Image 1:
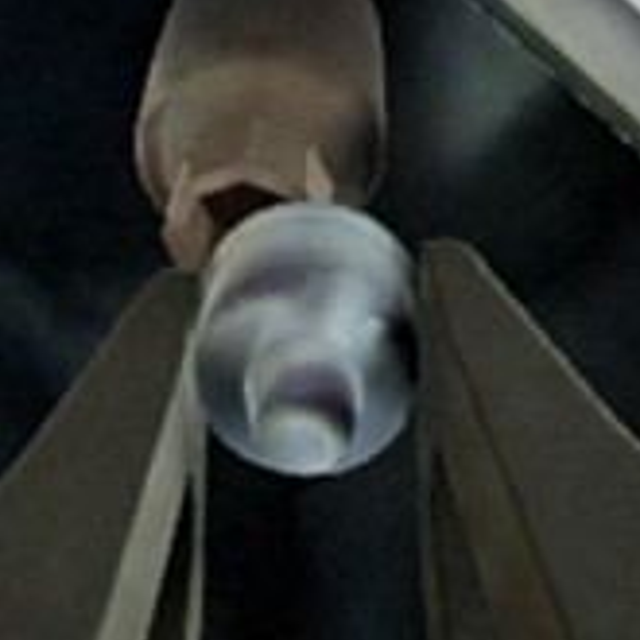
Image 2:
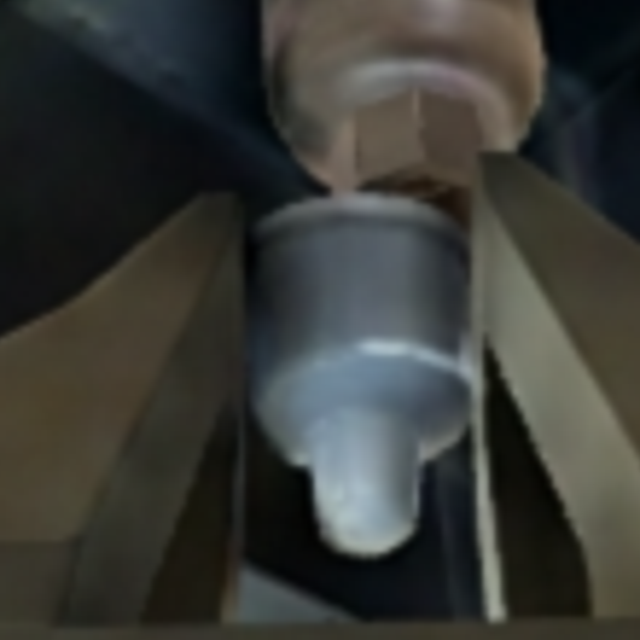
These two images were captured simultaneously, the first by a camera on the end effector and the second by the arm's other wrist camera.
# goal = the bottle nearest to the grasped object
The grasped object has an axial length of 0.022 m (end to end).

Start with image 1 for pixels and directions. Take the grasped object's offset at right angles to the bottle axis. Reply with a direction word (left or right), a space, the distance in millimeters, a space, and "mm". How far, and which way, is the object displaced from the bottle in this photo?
right 5.9 mm
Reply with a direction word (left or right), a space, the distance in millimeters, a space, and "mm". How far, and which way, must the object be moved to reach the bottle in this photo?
left 5.9 mm
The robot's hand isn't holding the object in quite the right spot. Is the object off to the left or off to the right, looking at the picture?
It's off to the right.
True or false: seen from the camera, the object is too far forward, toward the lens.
False
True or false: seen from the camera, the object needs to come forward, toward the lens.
True
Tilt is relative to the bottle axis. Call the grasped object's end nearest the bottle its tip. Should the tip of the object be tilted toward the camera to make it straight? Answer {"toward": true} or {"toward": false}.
{"toward": true}
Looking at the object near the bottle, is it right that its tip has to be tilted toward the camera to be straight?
Yes
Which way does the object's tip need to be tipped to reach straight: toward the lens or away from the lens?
Toward the lens, by 11°.
